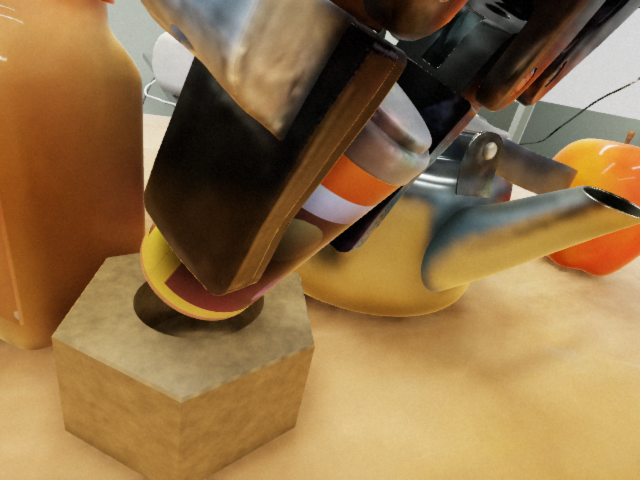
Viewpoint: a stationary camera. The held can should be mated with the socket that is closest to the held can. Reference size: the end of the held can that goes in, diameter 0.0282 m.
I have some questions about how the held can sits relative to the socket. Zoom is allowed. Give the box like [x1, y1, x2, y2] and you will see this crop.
[80, 190, 360, 470]
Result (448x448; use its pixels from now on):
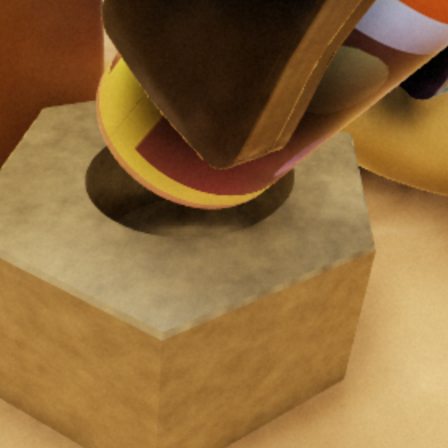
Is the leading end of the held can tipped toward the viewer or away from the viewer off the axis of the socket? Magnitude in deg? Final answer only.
24 deg away
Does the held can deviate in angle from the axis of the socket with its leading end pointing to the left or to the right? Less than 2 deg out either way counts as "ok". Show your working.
Leading end at (192, 125)
10 mm back along its center line: (228, 88)
If it were straight, that would be at (196, 62)
The difference has a component of 33.1 px to the right
At about 7.67 px/mm, that's 33.1 / 7.67 = 4.3 mm
Its rear end leans asin(4.3 / 10) = 25° that way, so its leading end points to the left
Final answer: left
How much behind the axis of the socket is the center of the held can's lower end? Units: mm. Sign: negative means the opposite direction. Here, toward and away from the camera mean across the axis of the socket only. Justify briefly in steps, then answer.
Leading end at (192, 125), socket at (195, 171)
Gap along the axis ≈ 10.1 mm
Pushed straight in, it lands at (188, 182)
Its miss has a component of 11.2 px toward the viewer
Scale that way ≈ 3.92 px/mm
Offset = 11.2 / 3.92 = 2.9 mm
Final answer: -2.9
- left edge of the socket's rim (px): (86, 169)
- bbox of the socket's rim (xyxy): [86, 121, 293, 237]
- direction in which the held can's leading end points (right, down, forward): [-0.66, 0.54, 0.53]
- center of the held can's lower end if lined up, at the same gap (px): (200, 115)
